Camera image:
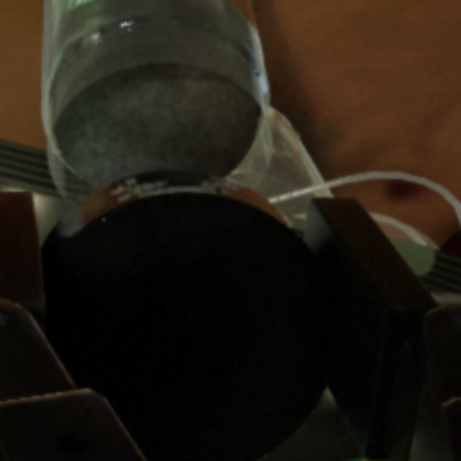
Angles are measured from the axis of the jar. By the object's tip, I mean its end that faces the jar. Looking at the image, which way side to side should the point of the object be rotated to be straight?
Right
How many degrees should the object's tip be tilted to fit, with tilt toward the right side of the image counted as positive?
5°
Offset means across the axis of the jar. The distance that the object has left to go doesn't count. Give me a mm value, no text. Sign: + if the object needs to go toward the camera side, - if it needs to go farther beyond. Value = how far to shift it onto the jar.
2
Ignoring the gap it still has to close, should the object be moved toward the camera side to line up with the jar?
Yes
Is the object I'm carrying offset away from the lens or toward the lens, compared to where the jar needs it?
It's offset away from the lens.
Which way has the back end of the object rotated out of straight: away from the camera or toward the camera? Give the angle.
Toward the camera, 24°
